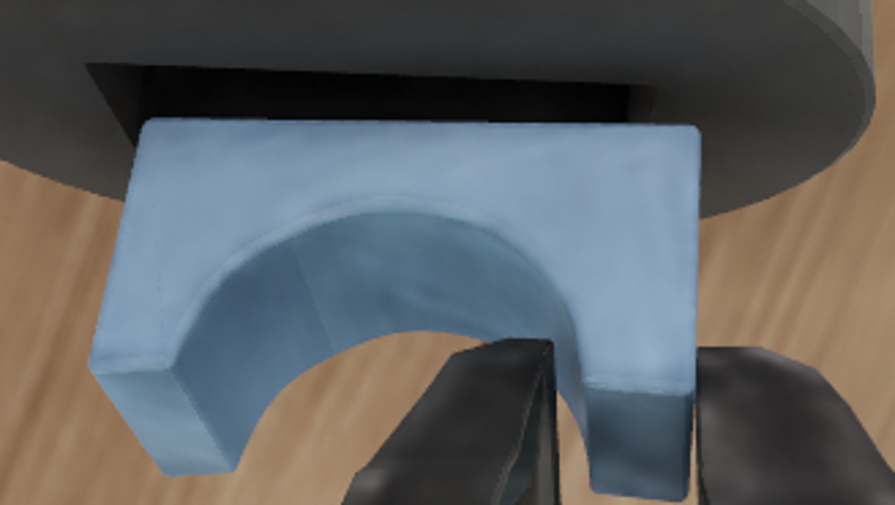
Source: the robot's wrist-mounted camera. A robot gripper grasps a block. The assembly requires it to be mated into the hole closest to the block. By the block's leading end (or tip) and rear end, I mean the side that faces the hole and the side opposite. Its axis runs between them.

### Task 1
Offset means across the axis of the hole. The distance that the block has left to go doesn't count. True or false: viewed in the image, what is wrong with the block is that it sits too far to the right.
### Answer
True
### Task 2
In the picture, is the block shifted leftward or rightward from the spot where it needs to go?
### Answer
It's shifted rightward.
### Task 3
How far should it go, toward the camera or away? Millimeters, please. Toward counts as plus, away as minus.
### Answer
-3 mm
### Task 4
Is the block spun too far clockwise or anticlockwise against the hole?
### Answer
anticlockwise
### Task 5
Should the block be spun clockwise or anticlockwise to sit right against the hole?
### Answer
clockwise
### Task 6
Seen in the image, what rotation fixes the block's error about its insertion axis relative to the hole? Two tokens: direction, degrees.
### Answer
clockwise 8
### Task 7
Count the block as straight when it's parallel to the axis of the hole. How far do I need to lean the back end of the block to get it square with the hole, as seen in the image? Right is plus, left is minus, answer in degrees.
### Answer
5°
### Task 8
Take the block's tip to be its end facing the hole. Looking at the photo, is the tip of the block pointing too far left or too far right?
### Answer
It's pointing too far right.
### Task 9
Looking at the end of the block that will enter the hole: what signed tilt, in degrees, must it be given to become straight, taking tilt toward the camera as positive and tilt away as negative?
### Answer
15°
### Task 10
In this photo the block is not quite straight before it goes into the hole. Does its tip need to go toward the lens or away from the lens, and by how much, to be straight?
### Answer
Toward the lens, 15°
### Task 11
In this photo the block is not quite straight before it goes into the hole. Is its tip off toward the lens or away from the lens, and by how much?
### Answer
Away from the lens, 15°
